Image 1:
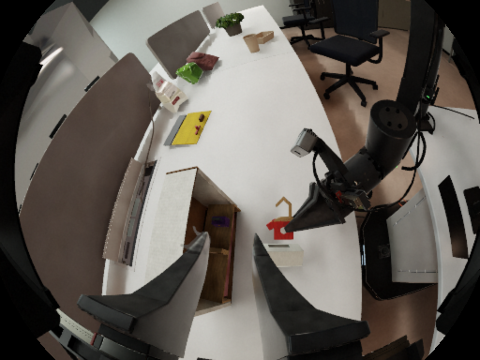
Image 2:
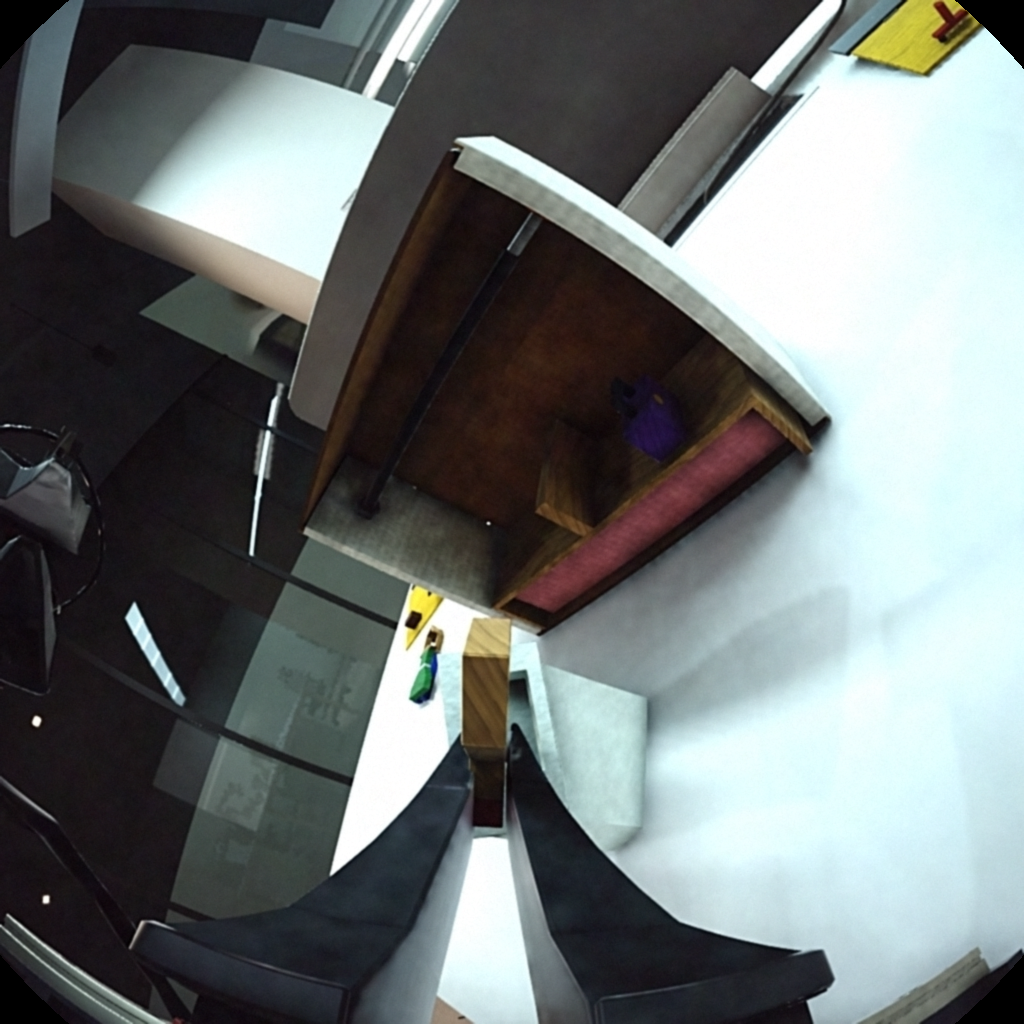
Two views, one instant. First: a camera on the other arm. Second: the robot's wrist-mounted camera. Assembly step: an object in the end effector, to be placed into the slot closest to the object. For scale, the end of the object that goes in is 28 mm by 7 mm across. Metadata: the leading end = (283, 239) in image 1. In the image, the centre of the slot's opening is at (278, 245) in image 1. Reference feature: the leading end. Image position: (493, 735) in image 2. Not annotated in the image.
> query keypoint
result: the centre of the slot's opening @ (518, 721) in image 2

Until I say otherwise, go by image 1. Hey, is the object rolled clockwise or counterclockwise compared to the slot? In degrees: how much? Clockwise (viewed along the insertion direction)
Clockwise, 11.6°

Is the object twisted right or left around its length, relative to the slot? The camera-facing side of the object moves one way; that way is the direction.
Left

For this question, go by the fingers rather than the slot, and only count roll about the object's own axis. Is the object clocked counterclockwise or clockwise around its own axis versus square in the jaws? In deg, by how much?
Clockwise, 1.4°
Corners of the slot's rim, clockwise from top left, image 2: (492, 674), (526, 668), (545, 769), (508, 776)
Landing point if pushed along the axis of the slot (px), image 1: (282, 247)
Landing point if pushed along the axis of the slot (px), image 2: (494, 739)

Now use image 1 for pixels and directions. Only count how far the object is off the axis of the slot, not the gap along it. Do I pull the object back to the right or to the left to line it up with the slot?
left
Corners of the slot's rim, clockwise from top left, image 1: (268, 244), (288, 244), (289, 247), (268, 247)
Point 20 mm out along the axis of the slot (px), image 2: (520, 711)
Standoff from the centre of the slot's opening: 13.8 mm
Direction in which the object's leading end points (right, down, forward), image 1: [0.04, 1.00, -0.01]
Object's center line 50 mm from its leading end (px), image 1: (283, 205)

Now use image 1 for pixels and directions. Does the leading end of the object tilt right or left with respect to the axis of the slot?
Right

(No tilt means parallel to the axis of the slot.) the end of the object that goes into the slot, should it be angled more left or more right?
left
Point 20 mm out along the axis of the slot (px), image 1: (280, 233)

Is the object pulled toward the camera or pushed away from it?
pulled

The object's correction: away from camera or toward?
Away from the camera.

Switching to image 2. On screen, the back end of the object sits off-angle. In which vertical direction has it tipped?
Up

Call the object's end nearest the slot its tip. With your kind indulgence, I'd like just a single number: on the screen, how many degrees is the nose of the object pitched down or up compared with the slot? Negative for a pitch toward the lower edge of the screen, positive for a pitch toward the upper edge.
-4.7°
